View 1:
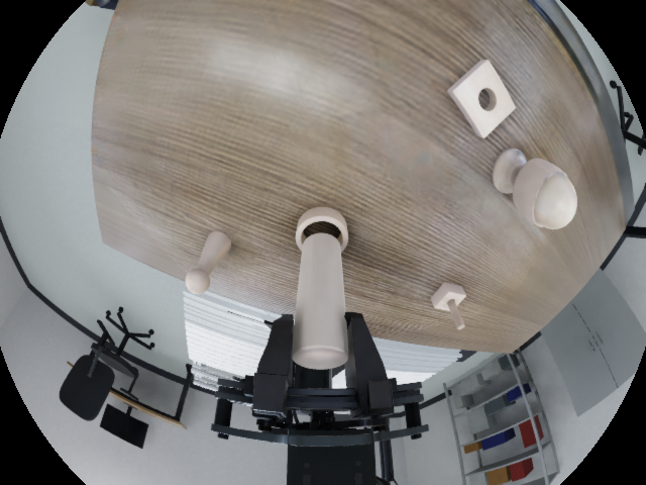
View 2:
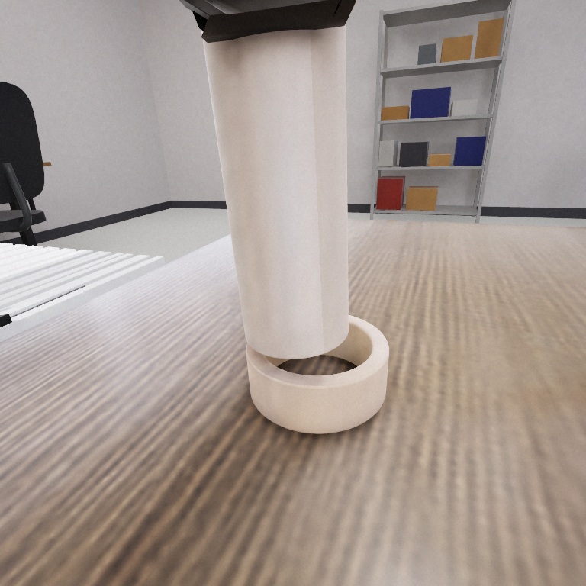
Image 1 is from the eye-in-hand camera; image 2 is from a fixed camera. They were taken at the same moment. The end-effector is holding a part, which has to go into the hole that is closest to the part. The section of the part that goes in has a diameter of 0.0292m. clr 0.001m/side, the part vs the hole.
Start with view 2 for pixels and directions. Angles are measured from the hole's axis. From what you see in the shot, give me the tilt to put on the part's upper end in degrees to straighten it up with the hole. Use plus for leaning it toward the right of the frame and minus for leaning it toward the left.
2.0°

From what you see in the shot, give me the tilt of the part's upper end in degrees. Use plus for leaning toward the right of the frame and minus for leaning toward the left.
-2.0°

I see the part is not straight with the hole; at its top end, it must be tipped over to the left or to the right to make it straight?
It must be tipped to the right.

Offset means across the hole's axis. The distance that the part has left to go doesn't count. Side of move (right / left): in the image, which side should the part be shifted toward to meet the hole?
Right
